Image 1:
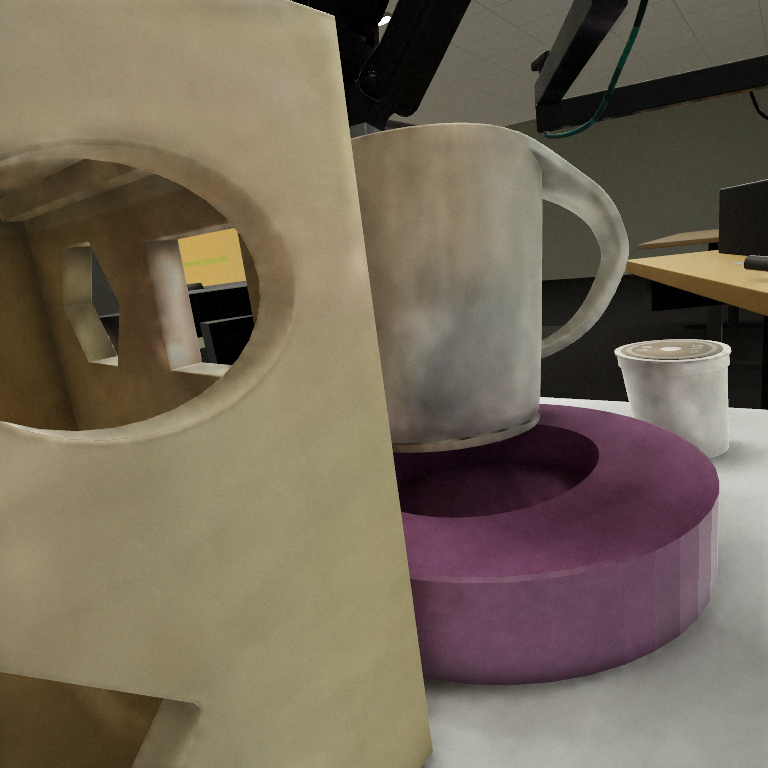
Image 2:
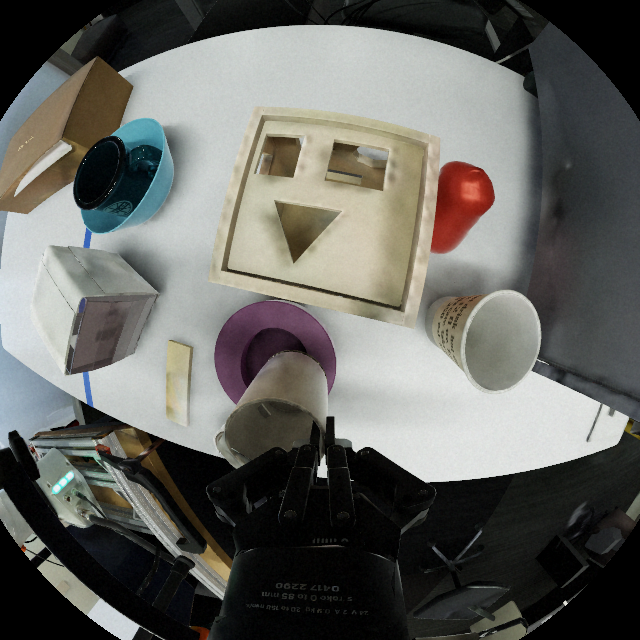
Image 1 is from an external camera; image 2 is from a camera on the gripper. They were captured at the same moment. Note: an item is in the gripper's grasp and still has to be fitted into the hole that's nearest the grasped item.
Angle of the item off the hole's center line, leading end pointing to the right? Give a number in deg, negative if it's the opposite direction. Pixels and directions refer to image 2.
0
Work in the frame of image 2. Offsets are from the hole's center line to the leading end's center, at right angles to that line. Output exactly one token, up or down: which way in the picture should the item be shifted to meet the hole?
up
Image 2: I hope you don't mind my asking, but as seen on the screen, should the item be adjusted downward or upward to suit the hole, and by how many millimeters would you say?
Upward, 19.9 mm
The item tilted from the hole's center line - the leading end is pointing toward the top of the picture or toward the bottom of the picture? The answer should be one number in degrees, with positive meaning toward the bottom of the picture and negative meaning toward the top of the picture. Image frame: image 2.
-5
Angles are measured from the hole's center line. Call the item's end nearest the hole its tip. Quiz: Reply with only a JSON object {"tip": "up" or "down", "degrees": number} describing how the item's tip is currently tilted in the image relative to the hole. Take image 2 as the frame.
{"tip": "up", "degrees": 5}
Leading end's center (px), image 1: (441, 425)
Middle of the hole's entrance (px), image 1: (480, 461)
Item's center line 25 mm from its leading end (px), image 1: (437, 363)
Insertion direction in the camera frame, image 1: [0.12, 0.97, 0.23]
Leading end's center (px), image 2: (291, 384)
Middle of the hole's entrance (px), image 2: (271, 365)
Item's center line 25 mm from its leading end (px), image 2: (287, 395)
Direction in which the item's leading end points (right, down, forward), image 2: [0.06, -0.21, 0.98]
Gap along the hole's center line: 5.6 mm
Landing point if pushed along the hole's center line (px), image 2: (291, 382)
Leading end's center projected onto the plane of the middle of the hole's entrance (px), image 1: (442, 438)
